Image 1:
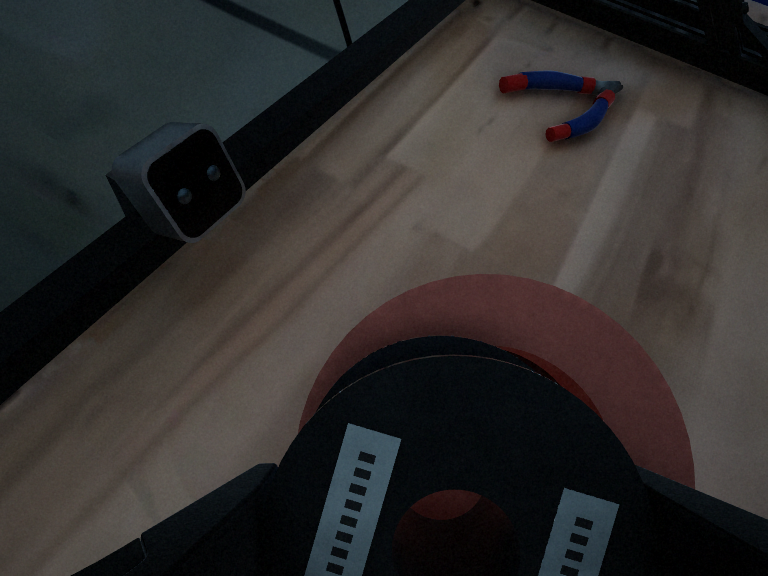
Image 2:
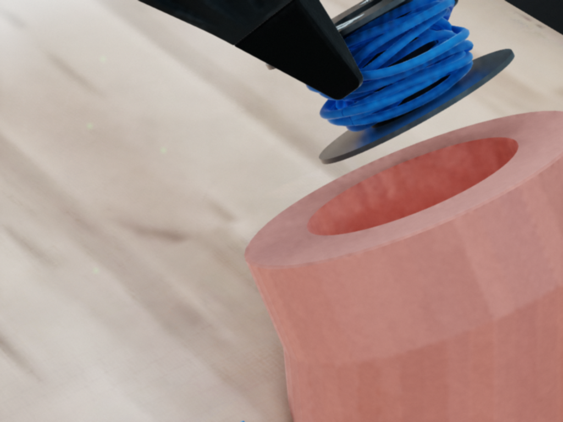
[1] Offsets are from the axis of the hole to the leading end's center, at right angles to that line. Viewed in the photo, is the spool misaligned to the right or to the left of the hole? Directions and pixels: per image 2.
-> Right

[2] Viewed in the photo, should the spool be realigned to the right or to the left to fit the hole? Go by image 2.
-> Left

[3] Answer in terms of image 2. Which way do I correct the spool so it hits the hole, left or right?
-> left

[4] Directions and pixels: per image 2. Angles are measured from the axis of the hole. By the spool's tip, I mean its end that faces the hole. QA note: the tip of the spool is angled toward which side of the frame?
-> Right

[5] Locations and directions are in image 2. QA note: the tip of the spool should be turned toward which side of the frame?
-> Left

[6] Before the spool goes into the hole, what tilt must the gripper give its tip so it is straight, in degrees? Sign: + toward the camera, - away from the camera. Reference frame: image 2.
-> -4°

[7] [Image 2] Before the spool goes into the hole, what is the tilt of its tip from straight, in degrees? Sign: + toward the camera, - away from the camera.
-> +4°

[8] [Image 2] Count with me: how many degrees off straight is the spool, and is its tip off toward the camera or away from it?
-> 4 degrees, toward the camera.

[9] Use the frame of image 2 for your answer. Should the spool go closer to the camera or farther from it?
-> Closer

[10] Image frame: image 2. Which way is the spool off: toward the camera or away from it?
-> Away from the camera, 12 mm.
